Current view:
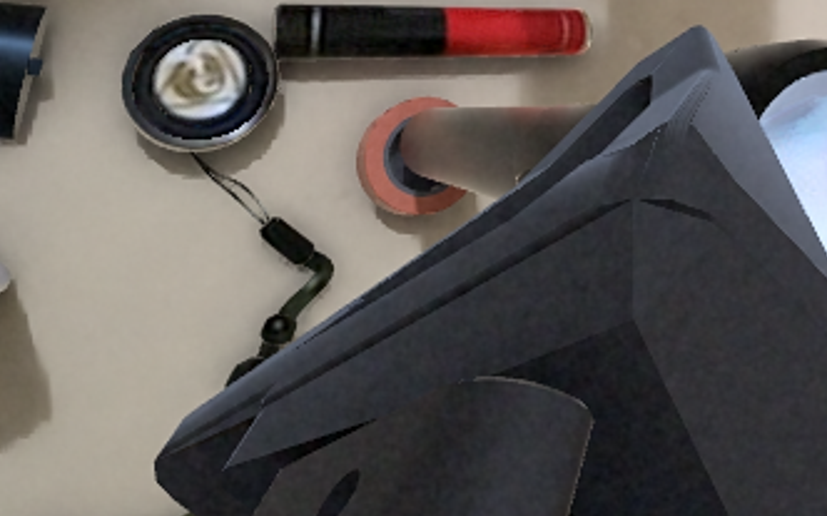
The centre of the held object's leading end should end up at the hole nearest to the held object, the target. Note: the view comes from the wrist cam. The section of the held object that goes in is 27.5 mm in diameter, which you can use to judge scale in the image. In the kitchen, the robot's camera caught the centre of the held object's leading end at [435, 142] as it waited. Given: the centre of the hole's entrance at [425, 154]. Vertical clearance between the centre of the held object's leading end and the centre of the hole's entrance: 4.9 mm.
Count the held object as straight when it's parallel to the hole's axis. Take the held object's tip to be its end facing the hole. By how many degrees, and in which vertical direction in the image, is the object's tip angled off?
6° up

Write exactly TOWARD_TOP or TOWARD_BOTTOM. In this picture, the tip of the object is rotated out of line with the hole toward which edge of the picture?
TOWARD_TOP

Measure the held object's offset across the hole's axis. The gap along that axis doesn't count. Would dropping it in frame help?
Yes

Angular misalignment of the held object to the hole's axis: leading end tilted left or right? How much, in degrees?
right, 1°

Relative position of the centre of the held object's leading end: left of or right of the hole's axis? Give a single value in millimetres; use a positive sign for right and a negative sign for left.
2
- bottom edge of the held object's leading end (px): [430, 177]
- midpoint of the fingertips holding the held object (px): [767, 149]
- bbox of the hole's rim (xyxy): [388, 118, 461, 191]
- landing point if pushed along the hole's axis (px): [431, 142]
